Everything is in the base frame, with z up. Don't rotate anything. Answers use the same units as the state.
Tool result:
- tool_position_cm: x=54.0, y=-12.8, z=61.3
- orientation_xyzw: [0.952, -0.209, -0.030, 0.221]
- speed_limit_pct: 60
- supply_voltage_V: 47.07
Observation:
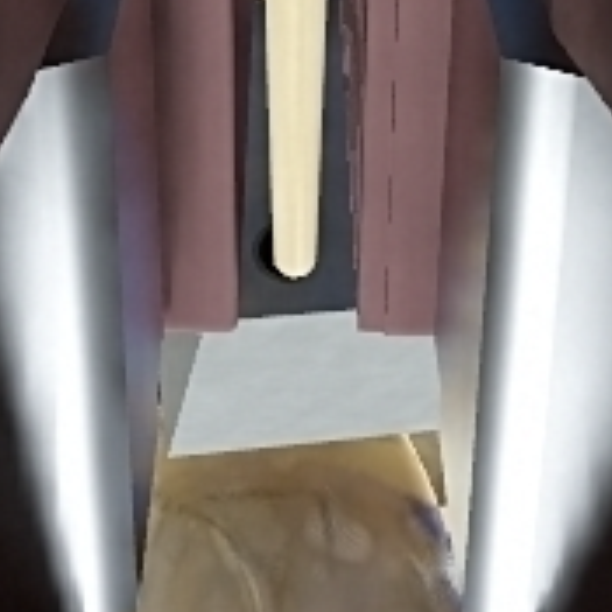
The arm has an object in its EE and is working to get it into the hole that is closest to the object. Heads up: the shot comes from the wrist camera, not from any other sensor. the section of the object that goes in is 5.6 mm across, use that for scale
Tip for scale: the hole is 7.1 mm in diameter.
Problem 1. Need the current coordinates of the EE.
x=54.0, y=-12.8, z=61.3
